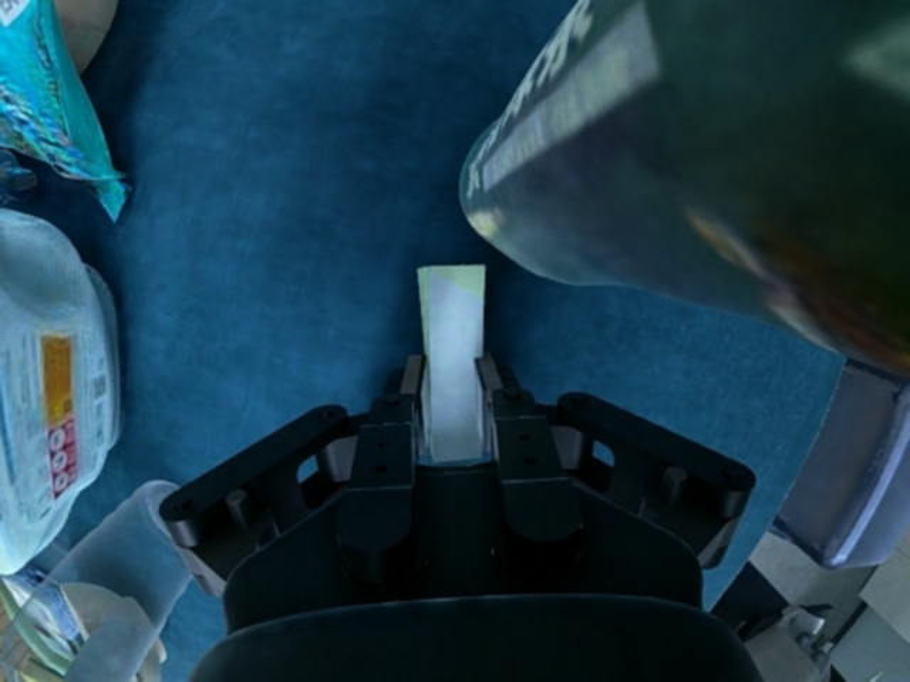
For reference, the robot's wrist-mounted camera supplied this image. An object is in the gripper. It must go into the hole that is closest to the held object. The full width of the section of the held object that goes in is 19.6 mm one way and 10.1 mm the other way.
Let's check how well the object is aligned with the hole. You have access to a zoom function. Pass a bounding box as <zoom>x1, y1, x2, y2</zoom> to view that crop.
<zoom>320, 290, 560, 530</zoom>
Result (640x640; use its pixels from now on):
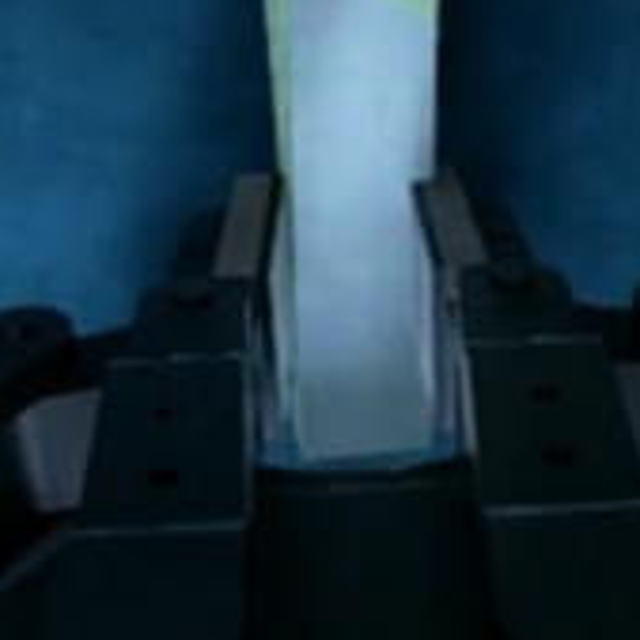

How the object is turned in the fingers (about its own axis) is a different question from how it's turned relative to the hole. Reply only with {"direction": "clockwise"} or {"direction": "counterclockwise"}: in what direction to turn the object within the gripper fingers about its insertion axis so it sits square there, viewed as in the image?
{"direction": "clockwise"}

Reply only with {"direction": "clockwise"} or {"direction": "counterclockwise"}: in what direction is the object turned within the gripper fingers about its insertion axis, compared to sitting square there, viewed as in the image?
{"direction": "counterclockwise"}

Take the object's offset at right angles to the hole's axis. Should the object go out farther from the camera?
No

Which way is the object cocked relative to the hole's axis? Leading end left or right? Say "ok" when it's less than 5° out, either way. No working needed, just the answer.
ok

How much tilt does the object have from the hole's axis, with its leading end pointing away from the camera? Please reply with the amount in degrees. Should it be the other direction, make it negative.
-1

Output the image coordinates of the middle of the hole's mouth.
(359, 489)

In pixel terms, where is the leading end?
(361, 442)

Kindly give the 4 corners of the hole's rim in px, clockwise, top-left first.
(284, 470), (428, 466), (438, 508), (284, 513)

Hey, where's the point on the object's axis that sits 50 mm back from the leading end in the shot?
(356, 116)

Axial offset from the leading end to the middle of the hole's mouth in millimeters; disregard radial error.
4.0 mm

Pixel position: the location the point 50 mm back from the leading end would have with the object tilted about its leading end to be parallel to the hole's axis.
(360, 117)

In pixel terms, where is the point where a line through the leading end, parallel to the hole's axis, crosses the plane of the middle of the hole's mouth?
(361, 465)
